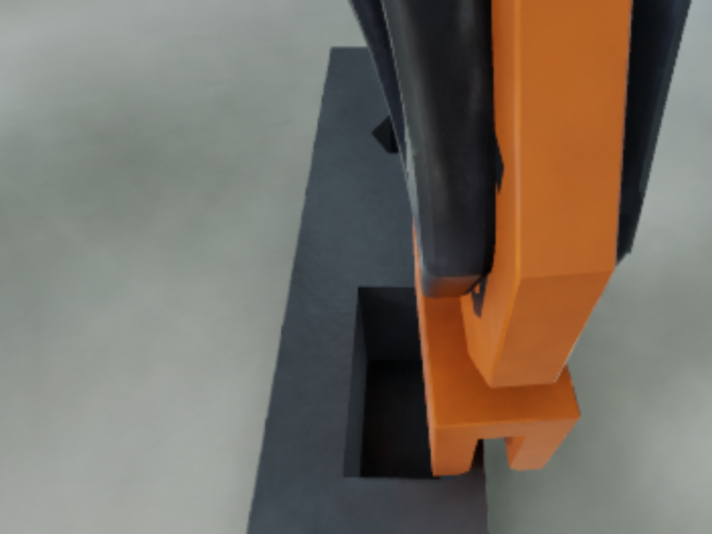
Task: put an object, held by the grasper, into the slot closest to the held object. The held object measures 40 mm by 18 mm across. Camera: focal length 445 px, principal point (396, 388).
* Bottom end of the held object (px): (472, 367)
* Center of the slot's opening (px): (401, 372)
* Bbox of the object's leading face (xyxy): [415, 280, 543, 476]
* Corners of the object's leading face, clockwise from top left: (415, 287), (503, 280), (543, 469), (432, 476)
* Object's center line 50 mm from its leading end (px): (521, 72)
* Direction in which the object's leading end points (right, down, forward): [0.07, 0.46, 0.89]
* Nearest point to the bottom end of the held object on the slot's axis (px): (401, 366)
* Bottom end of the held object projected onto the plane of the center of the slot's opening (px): (470, 373)
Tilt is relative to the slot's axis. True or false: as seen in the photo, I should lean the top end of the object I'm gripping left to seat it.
False
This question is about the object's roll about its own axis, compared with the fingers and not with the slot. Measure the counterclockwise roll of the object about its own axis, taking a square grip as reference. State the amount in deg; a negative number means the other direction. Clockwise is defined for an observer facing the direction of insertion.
3
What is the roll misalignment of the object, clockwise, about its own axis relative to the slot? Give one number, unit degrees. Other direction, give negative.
-4
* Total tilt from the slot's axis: 4°
